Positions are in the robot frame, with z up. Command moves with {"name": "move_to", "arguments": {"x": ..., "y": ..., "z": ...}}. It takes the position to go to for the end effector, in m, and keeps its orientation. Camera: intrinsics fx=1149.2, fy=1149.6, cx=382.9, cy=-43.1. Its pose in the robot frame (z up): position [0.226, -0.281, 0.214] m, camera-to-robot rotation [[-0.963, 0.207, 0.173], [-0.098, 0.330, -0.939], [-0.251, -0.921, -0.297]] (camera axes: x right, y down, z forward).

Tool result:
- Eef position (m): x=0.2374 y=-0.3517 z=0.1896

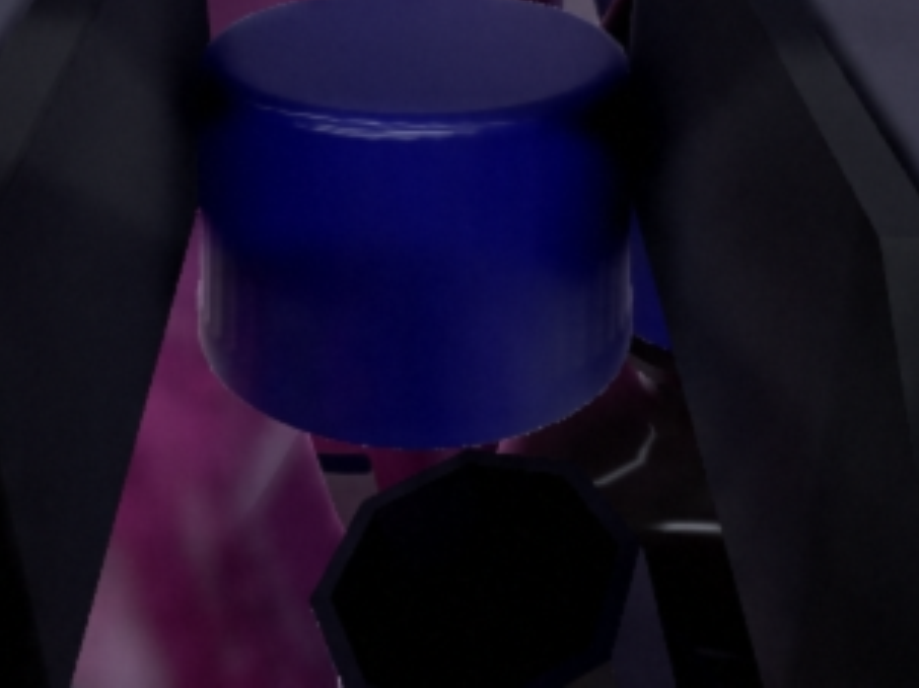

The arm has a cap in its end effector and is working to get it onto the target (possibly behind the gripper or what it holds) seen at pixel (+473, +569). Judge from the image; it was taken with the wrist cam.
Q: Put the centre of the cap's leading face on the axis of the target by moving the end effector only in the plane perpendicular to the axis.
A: {"name": "move_to", "arguments": {"x": 0.2375, "y": -0.3478, "z": 0.1896}}
